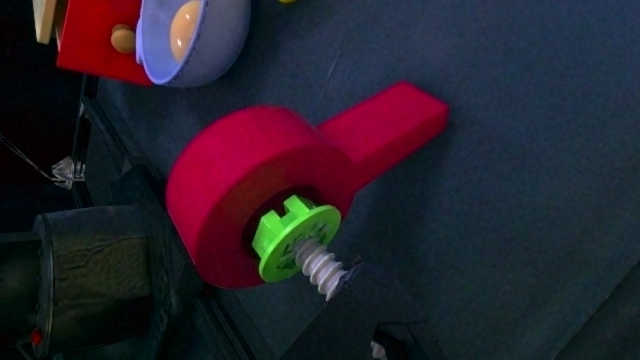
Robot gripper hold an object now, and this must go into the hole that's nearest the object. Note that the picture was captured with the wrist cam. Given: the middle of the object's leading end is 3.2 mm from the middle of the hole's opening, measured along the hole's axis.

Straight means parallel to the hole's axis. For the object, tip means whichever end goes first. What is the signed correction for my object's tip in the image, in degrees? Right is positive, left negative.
3°

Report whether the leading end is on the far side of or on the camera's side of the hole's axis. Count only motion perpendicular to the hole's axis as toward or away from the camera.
camera's side

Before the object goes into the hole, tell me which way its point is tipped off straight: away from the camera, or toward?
Toward

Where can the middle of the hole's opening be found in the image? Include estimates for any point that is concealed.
[286, 224]

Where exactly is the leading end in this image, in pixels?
[282, 221]

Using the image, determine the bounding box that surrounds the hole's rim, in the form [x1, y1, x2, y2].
[240, 184, 325, 259]

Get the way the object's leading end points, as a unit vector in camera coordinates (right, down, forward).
[-0.64, -0.62, 0.46]

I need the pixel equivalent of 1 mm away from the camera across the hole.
1.4

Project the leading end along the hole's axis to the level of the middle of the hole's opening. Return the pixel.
[277, 216]
